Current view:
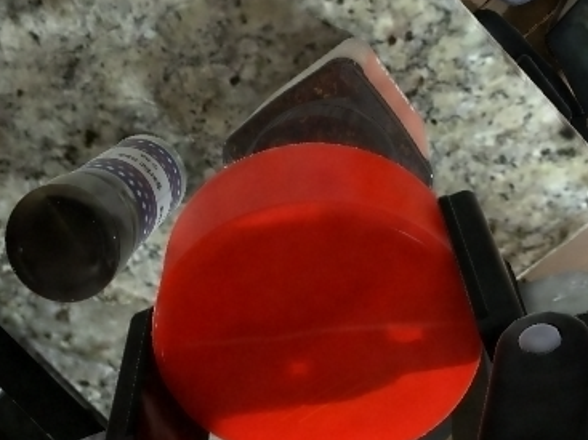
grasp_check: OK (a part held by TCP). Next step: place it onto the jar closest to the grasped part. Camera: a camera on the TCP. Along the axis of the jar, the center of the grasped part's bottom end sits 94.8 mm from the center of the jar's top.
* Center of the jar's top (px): (316, 197)
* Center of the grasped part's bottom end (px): (312, 274)
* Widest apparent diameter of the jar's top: 167 px
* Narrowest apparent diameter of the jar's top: 158 px
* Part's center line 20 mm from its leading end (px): (314, 342)
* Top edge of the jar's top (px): (317, 114)
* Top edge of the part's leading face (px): (315, 139)
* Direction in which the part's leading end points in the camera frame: [0.03, -0.49, 0.87]
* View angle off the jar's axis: 16.3°
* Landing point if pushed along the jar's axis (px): (343, 162)
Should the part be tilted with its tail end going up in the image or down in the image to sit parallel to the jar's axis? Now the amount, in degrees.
Up, 13.5°
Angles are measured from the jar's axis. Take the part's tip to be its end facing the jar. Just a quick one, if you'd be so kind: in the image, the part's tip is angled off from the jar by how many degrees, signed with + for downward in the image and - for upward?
-13.5°
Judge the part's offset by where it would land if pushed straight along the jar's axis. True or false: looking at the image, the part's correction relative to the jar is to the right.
False
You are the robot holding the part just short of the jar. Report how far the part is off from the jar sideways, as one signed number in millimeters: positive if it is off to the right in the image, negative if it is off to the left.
+8.1 mm
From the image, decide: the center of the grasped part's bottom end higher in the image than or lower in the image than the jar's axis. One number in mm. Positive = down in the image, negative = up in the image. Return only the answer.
-11.4
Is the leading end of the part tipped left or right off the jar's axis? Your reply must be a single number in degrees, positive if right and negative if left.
-6.9
